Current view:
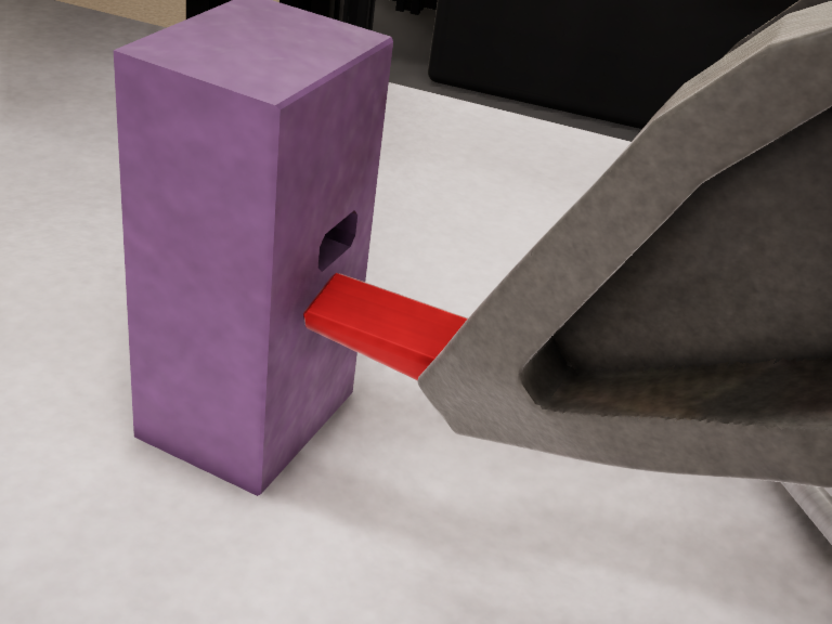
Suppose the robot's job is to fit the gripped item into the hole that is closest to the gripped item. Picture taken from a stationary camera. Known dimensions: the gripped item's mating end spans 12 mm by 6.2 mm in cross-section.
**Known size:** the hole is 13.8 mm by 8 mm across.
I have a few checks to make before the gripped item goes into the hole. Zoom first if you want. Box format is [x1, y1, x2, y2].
[190, 120, 530, 460]
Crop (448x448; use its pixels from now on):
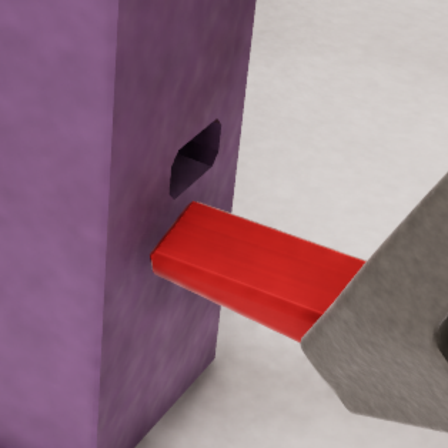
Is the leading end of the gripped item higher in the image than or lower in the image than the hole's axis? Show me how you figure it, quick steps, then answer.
Leading end at (168, 233), hole at (195, 158)
Gap along the axis ≈ 3.1 mm
Pushed straight in, it lands at (148, 225)
Its miss has a component of 79.6 px toward the bottom of the picture
Scale that way ≈ 7.4 px/mm
Offset = 79.6 / 7.4 = 10.8 mm
Answer: Lower
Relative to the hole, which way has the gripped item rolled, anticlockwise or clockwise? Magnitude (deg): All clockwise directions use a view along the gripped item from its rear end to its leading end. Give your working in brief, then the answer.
Across its leading end, its midline runs from (144, 265) to (191, 203)
Matched to the hole, that would run from (144, 255) to (191, 213)
So it's rolled about 17° anticlockwise
Answer: 17° anticlockwise
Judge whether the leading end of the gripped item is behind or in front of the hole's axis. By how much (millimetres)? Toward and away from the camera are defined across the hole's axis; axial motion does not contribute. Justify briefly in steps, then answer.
Leading end at (168, 233), hole at (195, 158)
Gap along the axis ≈ 3.1 mm
Pushed straight in, it lands at (148, 225)
Its miss has a component of 19.6 px toward the viewer
Scale that way ≈ 2.92 px/mm
Offset = 19.6 / 2.92 = 6.7 mm
Answer: 6.7 mm in front
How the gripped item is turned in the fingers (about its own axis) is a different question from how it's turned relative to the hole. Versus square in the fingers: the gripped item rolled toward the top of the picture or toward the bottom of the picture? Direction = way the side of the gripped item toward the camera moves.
Down
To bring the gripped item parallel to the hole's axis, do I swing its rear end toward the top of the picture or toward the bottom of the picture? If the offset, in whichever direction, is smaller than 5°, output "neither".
neither
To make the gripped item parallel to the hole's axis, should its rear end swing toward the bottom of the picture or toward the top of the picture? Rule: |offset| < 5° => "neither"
neither
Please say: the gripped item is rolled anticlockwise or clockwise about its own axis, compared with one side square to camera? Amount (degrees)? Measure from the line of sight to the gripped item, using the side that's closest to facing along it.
34° clockwise
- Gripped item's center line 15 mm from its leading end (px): (268, 275)
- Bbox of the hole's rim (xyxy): [169, 120, 221, 198]
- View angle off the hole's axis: 67°
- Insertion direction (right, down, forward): [-0.89, -0.35, 0.29]
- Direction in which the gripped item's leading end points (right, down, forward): [-0.88, -0.36, 0.30]
